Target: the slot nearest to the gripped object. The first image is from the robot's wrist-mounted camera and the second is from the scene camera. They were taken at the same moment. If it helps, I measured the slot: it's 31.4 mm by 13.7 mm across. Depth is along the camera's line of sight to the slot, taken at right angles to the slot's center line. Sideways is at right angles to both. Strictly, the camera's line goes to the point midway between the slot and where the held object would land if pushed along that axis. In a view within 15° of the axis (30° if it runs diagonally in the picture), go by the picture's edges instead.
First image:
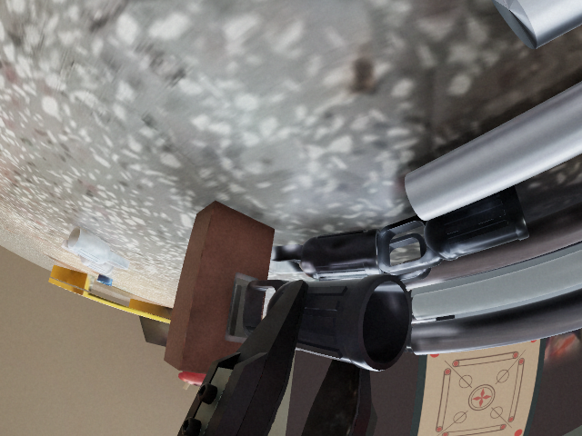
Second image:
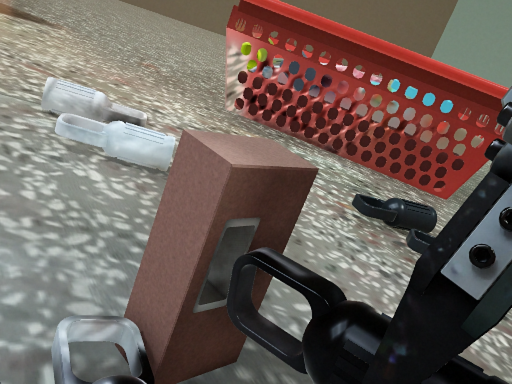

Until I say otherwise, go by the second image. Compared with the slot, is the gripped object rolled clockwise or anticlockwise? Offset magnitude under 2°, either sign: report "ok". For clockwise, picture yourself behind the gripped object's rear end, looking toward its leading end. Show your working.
Across its leading end, its midline runs from (233, 306) to (244, 251)
Matched to the slot, that would run from (231, 307) to (247, 250)
So it's rolled about 7° anticlockwise
Answer: Anticlockwise
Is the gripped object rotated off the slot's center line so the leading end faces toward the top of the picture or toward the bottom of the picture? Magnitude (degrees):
9° down
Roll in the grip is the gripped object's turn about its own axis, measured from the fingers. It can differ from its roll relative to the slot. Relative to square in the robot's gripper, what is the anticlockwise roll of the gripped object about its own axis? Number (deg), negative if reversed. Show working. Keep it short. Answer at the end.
Across its leading end, its midline runs from (233, 306) to (244, 251)
Square in the fingers, that would run from (224, 308) to (253, 250)
So it's rolled about 27° anticlockwise
Answer: 27
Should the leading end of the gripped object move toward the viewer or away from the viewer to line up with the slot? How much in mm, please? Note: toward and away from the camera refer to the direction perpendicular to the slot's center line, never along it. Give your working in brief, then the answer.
The second image: leading end at (238, 279), slot at (226, 265)
The first image: leading end at (251, 307), slot at (242, 308)
Let g be the gap along the axis, d the offset away from the second image's camera, and s the offset downward in the second image
s ≈ 0.5 mm
In the second image it looks 6.2 mm out along the axis: 0.83 g + 0.56 d = 6.2
In the first image it looks 4.4 mm out along the axis: 0.54 g - 0.57 d + 0.62 s = 4.4
Solving: g = 7.5 mm, d = -0.1 mm
Answer: 0.1 mm away
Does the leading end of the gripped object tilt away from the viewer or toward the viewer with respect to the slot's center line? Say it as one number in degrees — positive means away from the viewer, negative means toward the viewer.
-1
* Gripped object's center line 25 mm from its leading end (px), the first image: (278, 312)
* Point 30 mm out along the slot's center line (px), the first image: (279, 307)
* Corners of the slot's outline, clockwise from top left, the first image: (237, 277), (257, 283), (249, 338), (227, 334)
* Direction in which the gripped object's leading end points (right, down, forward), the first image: [-0.59, 0.20, 0.78]
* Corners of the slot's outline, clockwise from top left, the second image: (226, 227), (255, 225), (226, 299), (196, 306)
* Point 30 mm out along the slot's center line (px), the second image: (285, 321)
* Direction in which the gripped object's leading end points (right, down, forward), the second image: [-0.74, -0.36, 0.56]
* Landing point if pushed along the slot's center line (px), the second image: (225, 266)
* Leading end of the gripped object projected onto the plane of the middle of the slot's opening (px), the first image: (243, 308)
